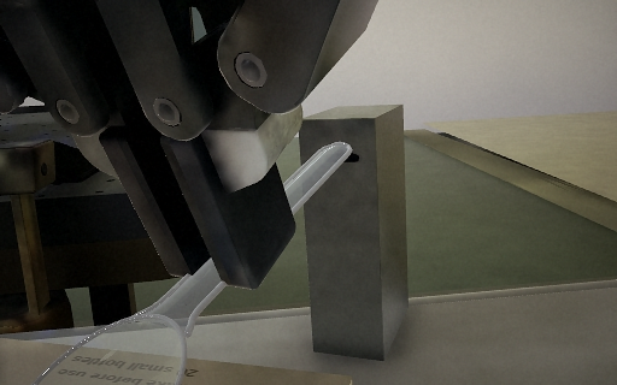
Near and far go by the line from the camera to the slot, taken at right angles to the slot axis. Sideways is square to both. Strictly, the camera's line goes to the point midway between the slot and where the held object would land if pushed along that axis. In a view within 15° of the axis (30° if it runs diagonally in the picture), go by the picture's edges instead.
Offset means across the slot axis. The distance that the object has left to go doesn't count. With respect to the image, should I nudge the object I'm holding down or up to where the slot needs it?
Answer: down
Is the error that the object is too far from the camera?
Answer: No
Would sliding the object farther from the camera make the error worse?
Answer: No
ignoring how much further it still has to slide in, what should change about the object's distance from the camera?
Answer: make it farther
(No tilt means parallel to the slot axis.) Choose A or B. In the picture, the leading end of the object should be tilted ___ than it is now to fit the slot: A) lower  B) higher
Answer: A
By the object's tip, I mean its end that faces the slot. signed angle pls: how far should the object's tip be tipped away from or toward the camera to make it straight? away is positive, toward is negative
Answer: +17°
